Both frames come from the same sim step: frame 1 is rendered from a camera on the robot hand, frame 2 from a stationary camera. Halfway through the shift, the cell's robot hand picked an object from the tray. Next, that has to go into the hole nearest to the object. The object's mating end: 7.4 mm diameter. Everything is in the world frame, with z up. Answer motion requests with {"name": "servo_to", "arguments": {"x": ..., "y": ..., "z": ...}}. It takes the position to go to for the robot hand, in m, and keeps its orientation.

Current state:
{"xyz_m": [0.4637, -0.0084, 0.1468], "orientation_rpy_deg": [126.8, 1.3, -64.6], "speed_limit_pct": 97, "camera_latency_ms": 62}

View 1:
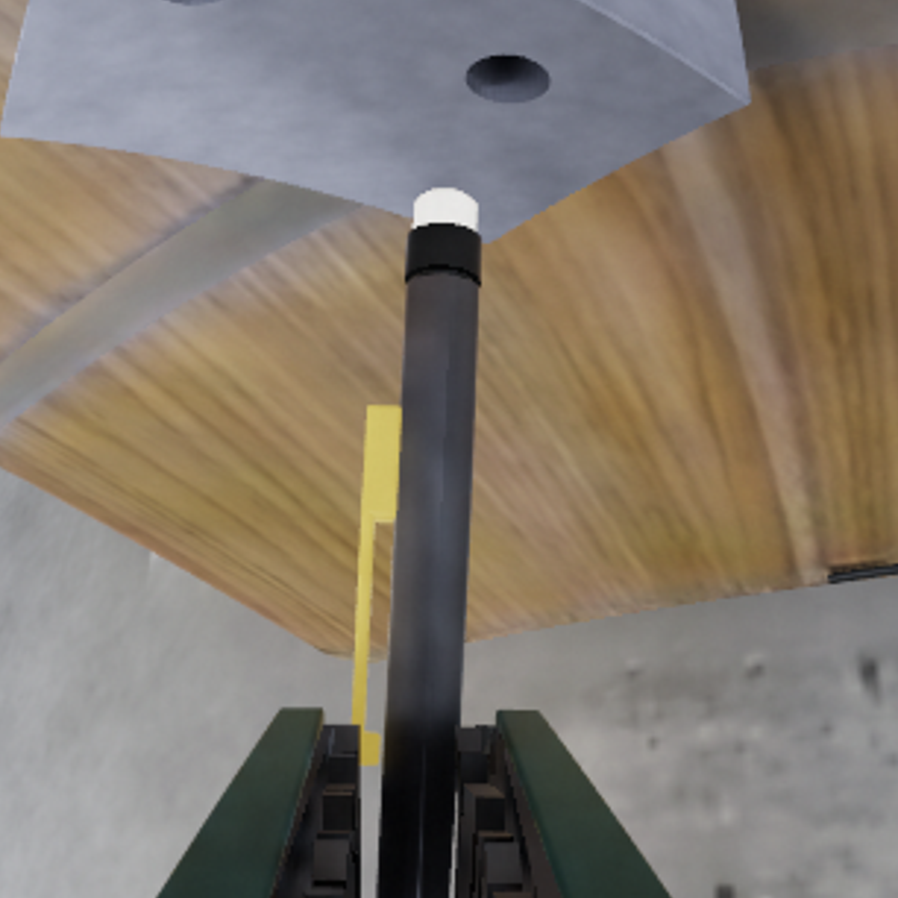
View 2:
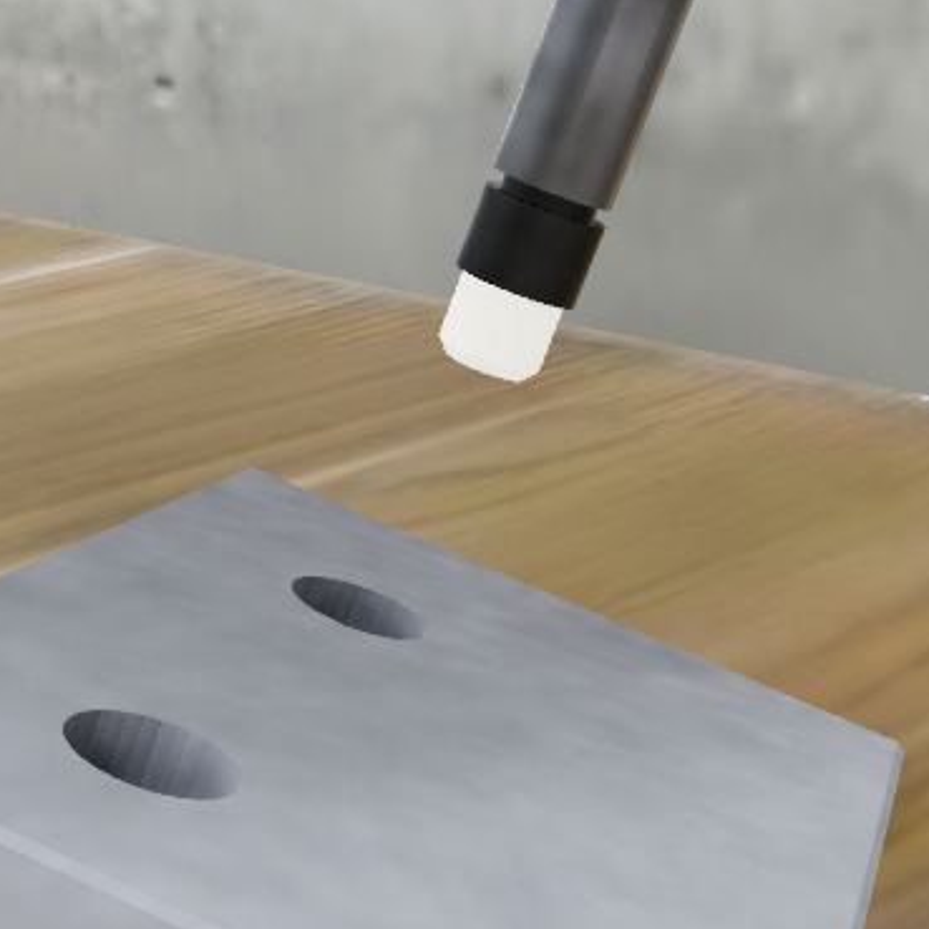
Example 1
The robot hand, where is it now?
[0.4637, -0.0084, 0.1468]
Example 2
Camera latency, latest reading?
62 ms
